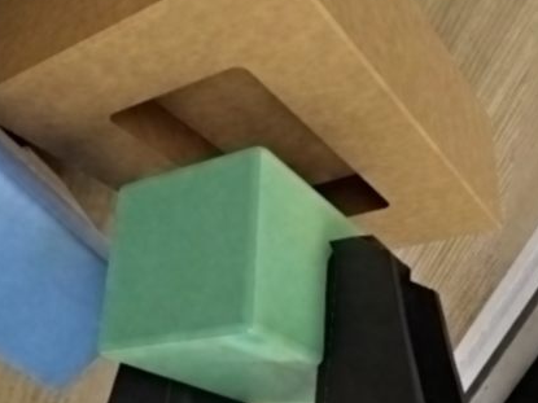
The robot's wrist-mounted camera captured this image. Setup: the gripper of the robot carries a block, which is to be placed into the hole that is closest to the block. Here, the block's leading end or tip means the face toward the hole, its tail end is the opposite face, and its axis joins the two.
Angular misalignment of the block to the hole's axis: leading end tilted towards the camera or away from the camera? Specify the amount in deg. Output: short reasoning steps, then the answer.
Leading end at [278, 230]
20 mm back along its center line: [275, 331]
If it were straight, that would be at [275, 331]
The difference has a component of 0.1 px towards the camera
At about 1.57 px/mm, that's 0.1 / 1.57 = 0.1 mm
Its tail end leans asin(0.1 / 20) = 0° that way
=> 0°
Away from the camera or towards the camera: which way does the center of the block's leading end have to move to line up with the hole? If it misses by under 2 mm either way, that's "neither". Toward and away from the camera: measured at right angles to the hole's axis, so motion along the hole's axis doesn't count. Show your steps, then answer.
Leading end at [278, 230], hole at [263, 166]
Gap along the axis ≈ 15.4 mm
Pushed straight in, it lands at [281, 159]
Its miss has a component of 6.7 px towards the camera
Scale that way ≈ 2.51 px/mm
Offset = 6.7 / 2.51 = 2.7 mm
=> Away
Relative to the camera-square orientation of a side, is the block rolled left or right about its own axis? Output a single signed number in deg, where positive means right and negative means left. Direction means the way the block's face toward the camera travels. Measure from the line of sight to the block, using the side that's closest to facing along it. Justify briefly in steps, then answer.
Across its leading end, its midline runs from [216, 244] to [348, 214]
Square to the camera, that would run from [202, 227] to [356, 232]
So it's rolled about 32° left
=> -32
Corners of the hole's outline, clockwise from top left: [105, 117], [239, 61], [393, 206], [279, 233]
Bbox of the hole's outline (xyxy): [105, 61, 393, 233]
